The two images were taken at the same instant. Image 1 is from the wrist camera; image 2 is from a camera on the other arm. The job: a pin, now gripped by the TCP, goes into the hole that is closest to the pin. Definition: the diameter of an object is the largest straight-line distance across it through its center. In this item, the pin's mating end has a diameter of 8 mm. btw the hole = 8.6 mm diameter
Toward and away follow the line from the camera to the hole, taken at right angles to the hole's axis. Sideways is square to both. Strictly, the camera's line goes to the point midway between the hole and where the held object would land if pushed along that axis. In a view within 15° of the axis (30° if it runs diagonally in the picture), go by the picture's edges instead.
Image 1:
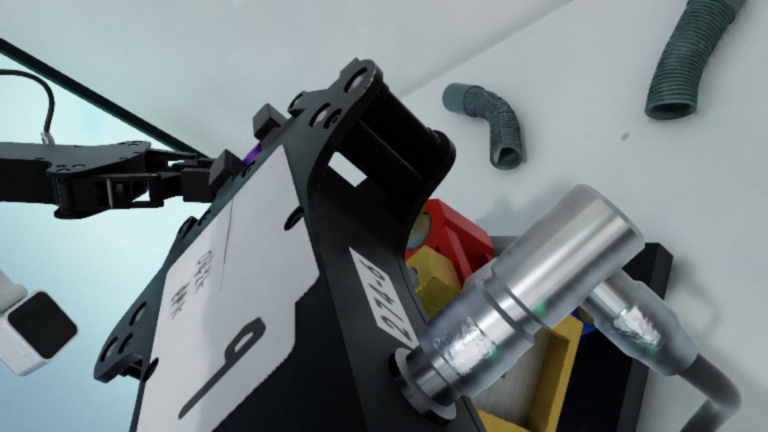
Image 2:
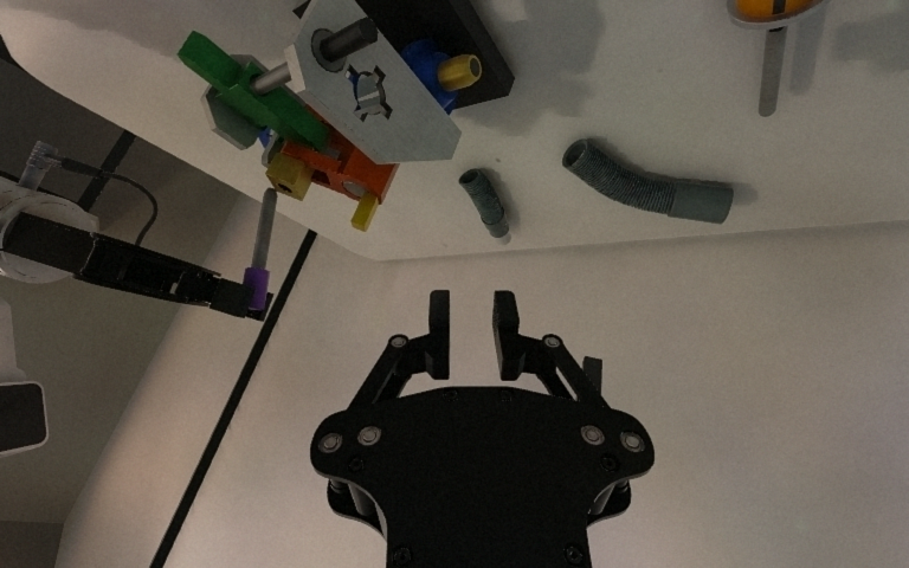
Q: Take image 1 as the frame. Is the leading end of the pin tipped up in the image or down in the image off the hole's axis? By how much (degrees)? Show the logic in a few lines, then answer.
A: Leading end at (415,285)
50 mm back along its center line: (313,198)
If it were straight, that would be at (305,224)
The difference has a component of 26.9 px up in the image
At about 3.01 px/mm, that's 26.9 / 3.01 = 8.9 mm
Its tail end leans asin(8.9 / 50) = 10° that way, so its leading end points down in the image
Answer: 10 deg down
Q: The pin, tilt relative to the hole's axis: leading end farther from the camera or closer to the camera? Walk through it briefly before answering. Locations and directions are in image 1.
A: If it were straight, the pin would be seen about 54° from end-on
It's seen about 65° from end-on
Its tail end leans 65 - 54 = 11° farther from the camera, so its leading end points closer to the camera
Answer: Closer
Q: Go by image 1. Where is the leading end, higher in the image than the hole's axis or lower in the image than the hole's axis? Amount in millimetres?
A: 1.1 mm lower
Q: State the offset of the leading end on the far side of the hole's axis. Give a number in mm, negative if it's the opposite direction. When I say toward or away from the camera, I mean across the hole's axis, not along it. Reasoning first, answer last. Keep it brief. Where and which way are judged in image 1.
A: Image 1: leading end at (415,285), hole at (408,278)
Image 2: leading end at (271,188), hole at (284,188)
Let g be the gap along the axis, d the offset away from image 1's camera, and s the offset downward in image 1
s ≈ 1.1 mm
In image 1 it looks -3.5 mm out along the axis: 0.82 g + 0.58 d = -3.5
In image 2 it looks 4.1 mm out along the axis: 0.95 g - 0.25 d - 0.18 s = 4.1
Solving: g = 2.1 mm, d = -9.1 mm
Answer: -9.1
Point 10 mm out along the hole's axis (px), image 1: (389,267)
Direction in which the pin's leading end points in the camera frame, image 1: [0.71, 0.64, 0.29]
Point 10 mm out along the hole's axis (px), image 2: (277,201)
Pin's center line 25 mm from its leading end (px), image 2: (265,226)
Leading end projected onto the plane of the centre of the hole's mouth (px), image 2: (273,186)
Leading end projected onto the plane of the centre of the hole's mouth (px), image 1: (419,287)
